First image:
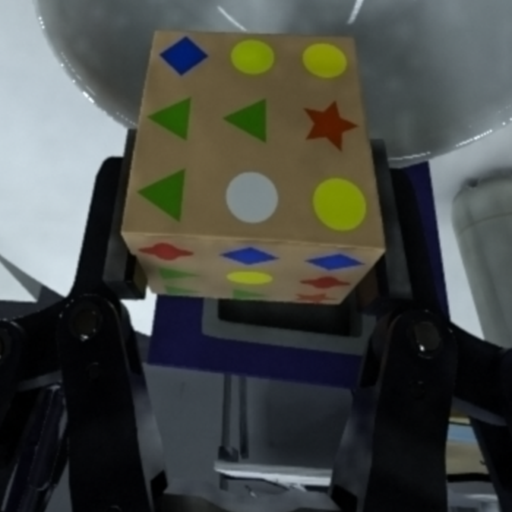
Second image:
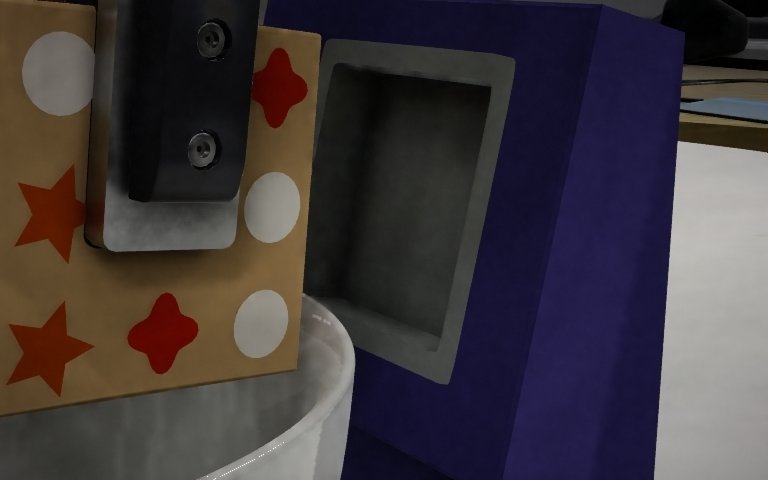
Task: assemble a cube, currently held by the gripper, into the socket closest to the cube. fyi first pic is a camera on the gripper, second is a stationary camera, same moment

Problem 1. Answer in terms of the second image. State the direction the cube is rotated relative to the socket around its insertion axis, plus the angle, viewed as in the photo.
counterclockwise, 3°
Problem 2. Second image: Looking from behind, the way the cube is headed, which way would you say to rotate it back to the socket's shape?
Clockwise.
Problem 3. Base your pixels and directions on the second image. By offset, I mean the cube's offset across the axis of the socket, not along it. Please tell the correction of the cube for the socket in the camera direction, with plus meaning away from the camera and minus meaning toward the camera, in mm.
+28 mm
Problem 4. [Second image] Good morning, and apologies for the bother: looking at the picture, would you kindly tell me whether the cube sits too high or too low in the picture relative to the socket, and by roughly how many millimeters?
Too low, by 3 mm
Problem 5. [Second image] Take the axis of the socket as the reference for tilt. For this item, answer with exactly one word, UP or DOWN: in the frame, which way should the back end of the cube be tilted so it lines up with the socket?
UP
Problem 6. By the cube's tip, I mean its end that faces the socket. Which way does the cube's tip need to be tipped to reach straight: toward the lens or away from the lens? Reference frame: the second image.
Toward the lens, by 8°.
